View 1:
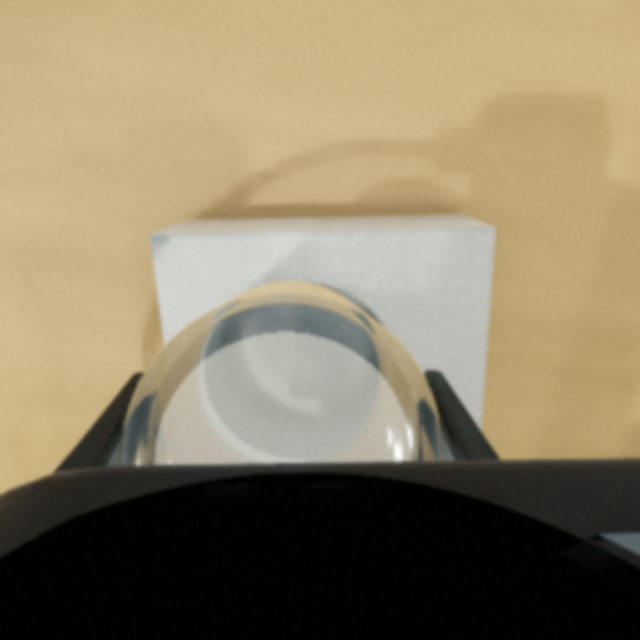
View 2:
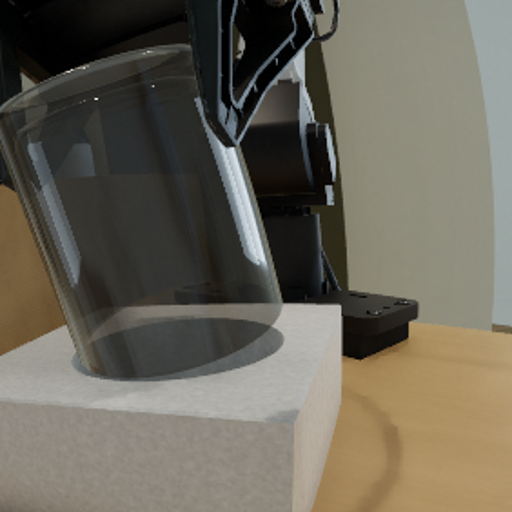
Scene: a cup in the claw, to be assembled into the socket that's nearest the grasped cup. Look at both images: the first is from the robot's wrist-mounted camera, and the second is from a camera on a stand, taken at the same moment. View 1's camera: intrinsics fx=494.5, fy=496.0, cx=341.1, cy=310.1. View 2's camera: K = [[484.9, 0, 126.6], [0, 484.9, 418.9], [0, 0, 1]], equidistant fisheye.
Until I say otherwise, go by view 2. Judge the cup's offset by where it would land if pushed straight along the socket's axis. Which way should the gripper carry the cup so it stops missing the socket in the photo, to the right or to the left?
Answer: It should carry it to the left.

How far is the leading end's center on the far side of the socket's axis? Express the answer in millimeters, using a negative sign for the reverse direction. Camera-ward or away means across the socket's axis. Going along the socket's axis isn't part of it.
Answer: -5

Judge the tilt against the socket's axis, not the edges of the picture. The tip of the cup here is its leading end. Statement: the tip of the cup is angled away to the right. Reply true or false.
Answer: true

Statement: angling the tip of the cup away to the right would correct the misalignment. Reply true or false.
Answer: false

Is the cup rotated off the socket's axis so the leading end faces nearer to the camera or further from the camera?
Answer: Further

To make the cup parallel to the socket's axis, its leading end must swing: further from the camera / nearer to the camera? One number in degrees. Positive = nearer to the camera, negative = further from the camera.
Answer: 10
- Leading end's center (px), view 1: (290, 377)
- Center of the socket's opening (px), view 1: (300, 375)
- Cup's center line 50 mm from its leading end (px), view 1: (288, 412)
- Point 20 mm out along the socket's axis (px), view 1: (297, 398)
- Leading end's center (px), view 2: (178, 320)
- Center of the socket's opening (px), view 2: (177, 343)
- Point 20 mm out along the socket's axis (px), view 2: (170, 288)
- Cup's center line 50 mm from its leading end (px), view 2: (132, 180)
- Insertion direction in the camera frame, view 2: [0.15, 0.91, 0.40]
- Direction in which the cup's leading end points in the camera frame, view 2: [0.32, 0.79, 0.53]
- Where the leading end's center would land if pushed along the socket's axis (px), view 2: (181, 346)
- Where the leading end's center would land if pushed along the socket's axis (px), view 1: (292, 367)

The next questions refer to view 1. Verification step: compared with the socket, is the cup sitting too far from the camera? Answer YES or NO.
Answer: NO

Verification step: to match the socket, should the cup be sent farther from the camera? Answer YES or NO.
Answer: YES
